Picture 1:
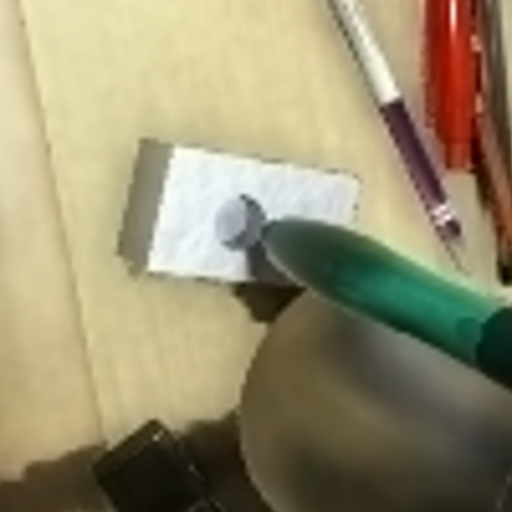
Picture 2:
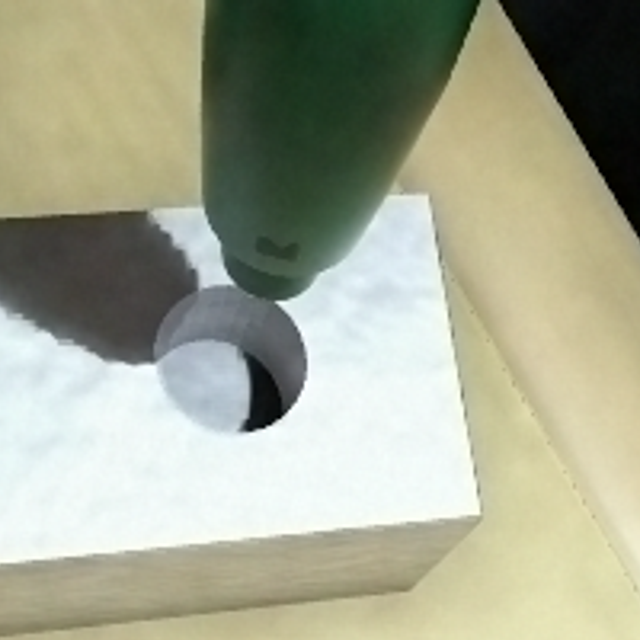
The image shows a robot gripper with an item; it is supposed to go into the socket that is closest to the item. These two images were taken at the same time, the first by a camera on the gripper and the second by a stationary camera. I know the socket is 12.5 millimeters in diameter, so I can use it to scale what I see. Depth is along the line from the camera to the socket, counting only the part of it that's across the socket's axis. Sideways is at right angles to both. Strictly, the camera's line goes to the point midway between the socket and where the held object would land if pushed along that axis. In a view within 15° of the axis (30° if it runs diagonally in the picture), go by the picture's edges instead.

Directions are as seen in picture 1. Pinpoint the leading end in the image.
x=273, y=233
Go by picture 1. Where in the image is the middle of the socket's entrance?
x=240, y=223
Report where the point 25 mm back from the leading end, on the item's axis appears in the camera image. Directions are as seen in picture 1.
x=322, y=256
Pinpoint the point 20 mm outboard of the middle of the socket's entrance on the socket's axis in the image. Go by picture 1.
x=270, y=234
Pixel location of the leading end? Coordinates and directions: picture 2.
x=269, y=261
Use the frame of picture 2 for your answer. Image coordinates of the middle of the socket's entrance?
x=231, y=359
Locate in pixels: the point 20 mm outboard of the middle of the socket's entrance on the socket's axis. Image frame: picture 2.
x=268, y=262
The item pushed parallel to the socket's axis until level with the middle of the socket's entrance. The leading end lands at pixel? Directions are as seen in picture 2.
x=230, y=363
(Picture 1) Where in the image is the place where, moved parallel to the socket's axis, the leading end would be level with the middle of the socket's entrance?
x=240, y=221
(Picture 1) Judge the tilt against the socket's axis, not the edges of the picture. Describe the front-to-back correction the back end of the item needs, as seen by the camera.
Leaning toward the camera
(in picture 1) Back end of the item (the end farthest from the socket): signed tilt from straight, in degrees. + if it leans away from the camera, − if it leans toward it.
2°
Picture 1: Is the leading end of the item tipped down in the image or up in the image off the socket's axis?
Up
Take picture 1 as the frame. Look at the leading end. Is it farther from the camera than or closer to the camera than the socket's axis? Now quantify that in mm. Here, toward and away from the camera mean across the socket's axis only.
0.0 mm
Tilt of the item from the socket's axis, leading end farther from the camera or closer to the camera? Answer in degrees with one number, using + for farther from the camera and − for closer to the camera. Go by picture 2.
-1
